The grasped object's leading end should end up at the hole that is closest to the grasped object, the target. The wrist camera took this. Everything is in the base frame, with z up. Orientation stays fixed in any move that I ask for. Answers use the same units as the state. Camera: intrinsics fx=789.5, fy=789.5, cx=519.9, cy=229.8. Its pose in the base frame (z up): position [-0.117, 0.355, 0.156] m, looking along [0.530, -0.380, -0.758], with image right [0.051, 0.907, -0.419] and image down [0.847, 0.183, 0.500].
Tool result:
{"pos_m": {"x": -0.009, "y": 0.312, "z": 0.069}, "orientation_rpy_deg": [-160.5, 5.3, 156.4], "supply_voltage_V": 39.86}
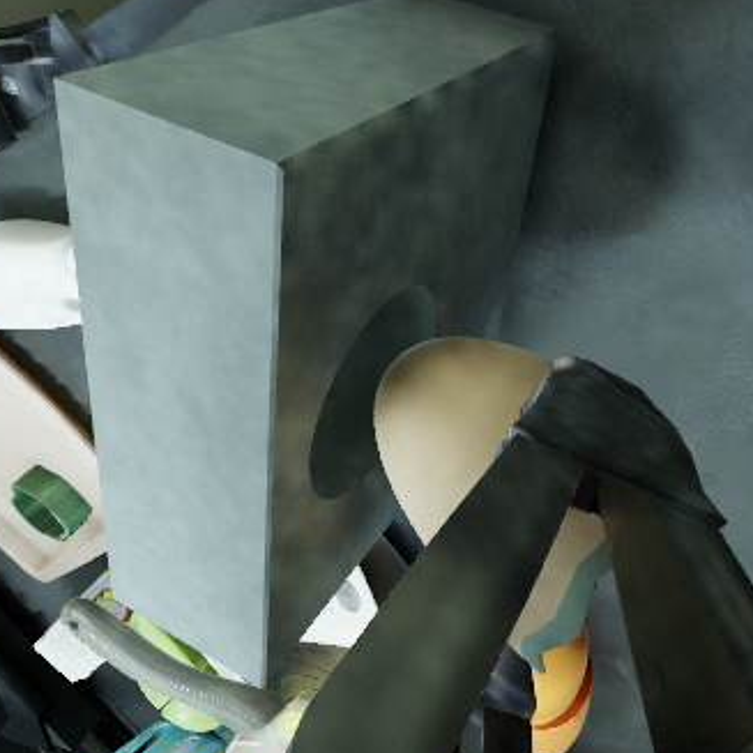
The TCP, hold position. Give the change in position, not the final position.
{"x": 0.000, "y": 0.000, "z": 0.000}
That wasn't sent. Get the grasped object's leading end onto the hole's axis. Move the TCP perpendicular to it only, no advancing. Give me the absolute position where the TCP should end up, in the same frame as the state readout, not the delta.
{"x": -0.002, "y": 0.311, "z": 0.070}
